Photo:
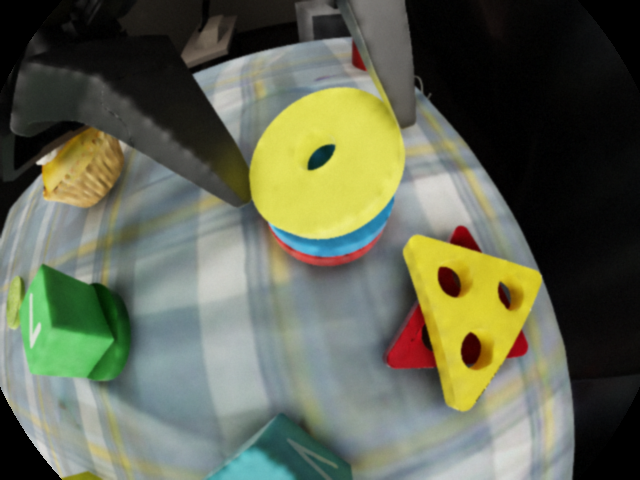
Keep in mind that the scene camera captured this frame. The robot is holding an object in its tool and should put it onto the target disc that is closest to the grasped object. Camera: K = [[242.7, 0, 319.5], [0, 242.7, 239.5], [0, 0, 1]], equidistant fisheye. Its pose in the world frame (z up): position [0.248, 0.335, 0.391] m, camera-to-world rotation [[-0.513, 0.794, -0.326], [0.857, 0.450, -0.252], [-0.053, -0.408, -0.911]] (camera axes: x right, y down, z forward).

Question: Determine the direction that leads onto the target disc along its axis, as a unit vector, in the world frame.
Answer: [0.00, 0.00, -1.00]
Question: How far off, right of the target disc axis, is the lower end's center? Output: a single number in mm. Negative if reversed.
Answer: 0
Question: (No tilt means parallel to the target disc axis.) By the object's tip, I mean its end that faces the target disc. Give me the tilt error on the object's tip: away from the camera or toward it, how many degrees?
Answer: Away from the camera, 11.1°
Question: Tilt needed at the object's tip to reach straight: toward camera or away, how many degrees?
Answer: Toward, 11.1°
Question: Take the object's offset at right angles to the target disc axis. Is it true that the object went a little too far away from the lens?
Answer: No
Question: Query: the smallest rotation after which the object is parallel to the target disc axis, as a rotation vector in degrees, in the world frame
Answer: [-15, -22, 0]
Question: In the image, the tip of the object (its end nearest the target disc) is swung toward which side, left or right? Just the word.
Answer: right
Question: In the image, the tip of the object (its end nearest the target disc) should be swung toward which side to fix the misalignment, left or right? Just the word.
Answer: left
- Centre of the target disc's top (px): (326, 183)
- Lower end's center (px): (326, 162)
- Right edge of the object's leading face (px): (403, 144)
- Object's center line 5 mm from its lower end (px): (318, 154)
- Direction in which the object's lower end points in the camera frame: [0.45, 0.19, 0.87]
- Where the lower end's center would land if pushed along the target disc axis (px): (327, 185)
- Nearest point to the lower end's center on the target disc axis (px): (325, 161)
